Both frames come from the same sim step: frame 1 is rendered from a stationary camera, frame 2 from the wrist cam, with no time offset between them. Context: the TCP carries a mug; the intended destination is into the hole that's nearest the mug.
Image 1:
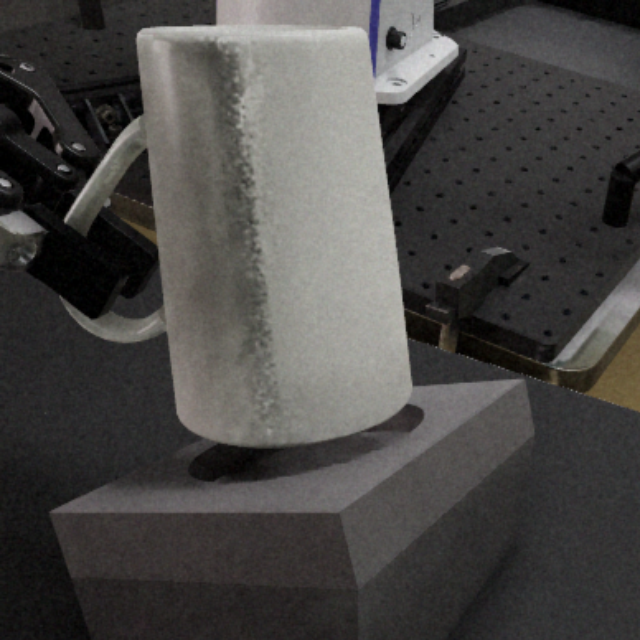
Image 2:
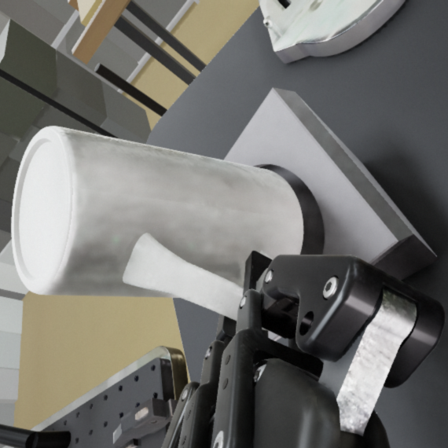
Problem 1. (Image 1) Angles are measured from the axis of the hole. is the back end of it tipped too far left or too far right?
right
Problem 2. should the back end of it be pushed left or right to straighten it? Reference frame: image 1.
left
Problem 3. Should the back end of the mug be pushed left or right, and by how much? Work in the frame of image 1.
Left, 6°
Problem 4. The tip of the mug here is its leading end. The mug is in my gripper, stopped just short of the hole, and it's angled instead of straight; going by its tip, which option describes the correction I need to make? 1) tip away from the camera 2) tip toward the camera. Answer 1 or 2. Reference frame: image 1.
2
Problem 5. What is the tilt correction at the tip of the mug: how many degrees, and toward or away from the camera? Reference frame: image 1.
13° toward the camera
